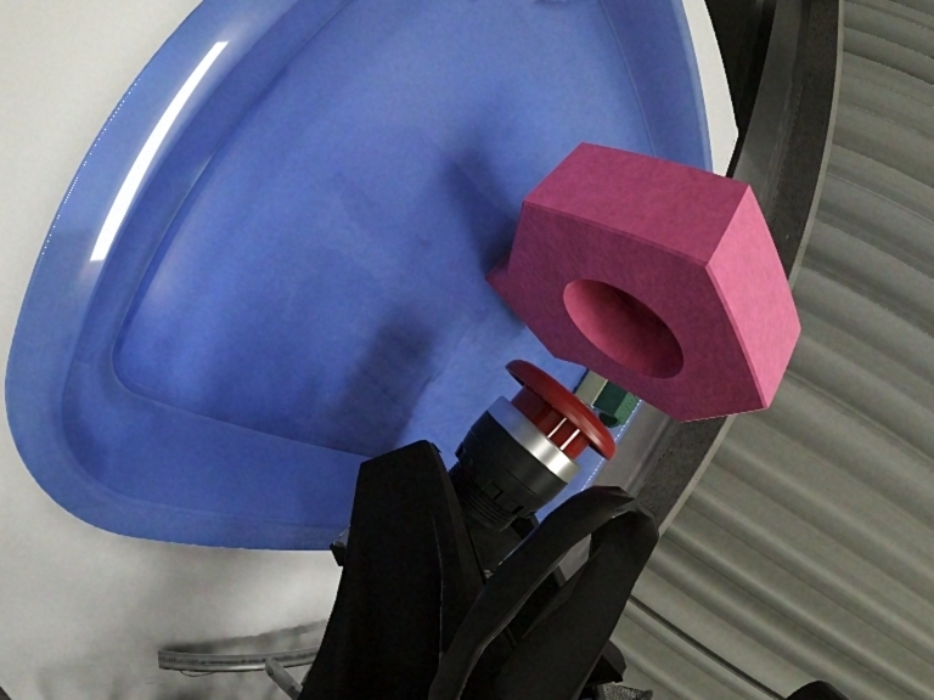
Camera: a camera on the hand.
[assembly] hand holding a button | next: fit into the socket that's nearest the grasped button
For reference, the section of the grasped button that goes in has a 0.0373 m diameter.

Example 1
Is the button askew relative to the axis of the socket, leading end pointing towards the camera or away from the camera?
towards
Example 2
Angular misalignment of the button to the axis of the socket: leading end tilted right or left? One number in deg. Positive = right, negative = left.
4
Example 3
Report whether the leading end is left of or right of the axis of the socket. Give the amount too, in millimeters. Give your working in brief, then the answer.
Leading end at (572, 396), socket at (621, 332)
Gap along the axis ≈ 23.3 mm
Pushed straight in, it lands at (620, 331)
Its miss has a component of 0.9 px left
Scale that way ≈ 3.55 px/mm
Offset = 0.9 / 3.55 = 0.3 mm
=> left, 0.3 mm
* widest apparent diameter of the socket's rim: 142 px
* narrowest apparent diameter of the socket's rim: 63 px
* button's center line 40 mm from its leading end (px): (469, 507)
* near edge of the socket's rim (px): (642, 302)
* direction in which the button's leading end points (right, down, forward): [0.67, -0.74, 0.02]
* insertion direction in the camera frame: [0.65, -0.74, 0.18]
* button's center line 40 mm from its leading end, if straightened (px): (474, 516)
